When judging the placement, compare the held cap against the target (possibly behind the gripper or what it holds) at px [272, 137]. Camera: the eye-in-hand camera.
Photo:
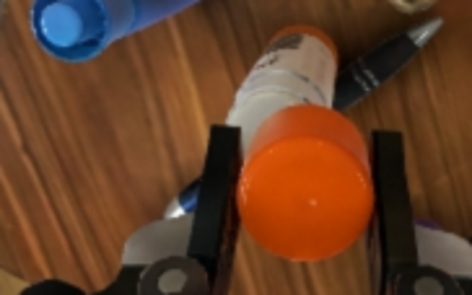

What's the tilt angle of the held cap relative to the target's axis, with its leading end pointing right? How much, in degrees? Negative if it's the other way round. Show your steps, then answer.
Leading end at (307, 160)
20 mm back along its center line: (308, 192)
If it were straight, that would be at (301, 192)
The difference has a component of 6.0 px right
At about 4.88 px/mm, that's 6.0 / 4.88 = 1.2 mm
Its rear end leans asin(1.2 / 20) = 3° that way, so its leading end points left
Final answer: -3
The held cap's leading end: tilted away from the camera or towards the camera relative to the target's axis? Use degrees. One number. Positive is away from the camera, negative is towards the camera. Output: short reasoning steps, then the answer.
If it were straight, the held cap would be seen about 20° from end-on
It's seen about 19° from end-on
Its rear end leans 20 - 19 = 1° towards the camera, so its leading end points away from the camera
Final answer: 1
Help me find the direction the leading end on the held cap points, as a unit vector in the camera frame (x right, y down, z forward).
[-0.01, -0.22, 0.98]
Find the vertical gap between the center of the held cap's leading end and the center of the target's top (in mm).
11.6 mm
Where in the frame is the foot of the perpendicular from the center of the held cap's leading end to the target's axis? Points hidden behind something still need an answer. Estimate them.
(267, 152)
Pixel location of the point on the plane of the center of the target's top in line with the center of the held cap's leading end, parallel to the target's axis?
(309, 144)
